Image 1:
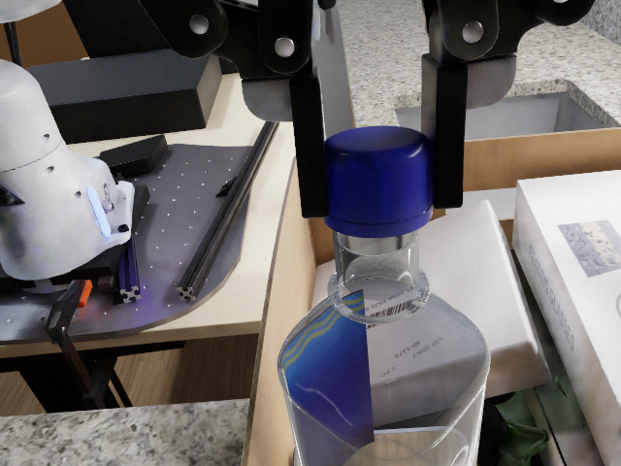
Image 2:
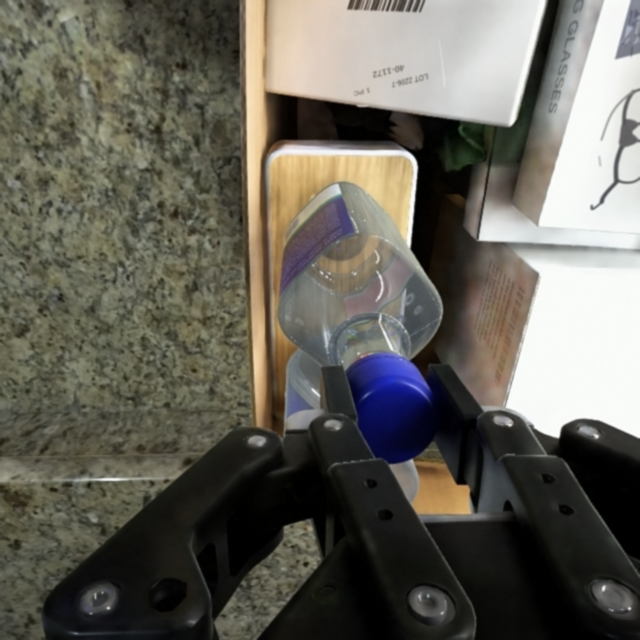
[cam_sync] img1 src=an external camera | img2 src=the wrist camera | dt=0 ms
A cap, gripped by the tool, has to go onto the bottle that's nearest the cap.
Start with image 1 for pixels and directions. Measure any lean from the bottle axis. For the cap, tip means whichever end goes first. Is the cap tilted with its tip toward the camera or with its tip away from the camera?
It's tilted 9° with its tip toward the camera.
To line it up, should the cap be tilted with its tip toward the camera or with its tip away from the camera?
Tilt it 9° with its tip away from the camera.
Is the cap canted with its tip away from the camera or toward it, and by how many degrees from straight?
Tip toward the camera, 9°
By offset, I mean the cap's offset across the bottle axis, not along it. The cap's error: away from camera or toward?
Toward the camera.
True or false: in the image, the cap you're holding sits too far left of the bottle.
False
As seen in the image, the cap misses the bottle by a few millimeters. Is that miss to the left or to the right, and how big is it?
To the right, 0.8 mm
